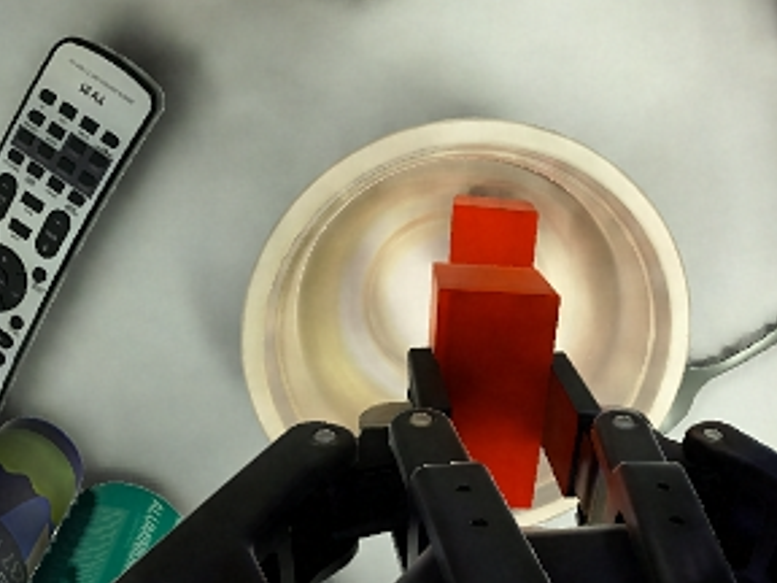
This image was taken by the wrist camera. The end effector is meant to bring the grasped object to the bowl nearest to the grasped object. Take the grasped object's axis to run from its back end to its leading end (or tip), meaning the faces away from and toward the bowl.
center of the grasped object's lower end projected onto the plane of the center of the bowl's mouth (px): (465, 329)
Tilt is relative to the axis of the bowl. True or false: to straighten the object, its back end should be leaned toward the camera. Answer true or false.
false
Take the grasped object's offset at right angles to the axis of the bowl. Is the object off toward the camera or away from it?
toward
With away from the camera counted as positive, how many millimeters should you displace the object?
10.4 mm
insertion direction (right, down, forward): [-0.06, -0.49, 0.87]
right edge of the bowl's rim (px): (668, 294)
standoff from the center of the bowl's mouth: 27.7 mm
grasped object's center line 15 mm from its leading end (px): (483, 386)
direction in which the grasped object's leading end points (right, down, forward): [-0.03, -0.42, 0.91]
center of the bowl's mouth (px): (474, 357)
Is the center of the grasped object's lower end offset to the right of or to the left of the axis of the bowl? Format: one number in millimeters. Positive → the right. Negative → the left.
0.0
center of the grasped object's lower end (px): (477, 365)
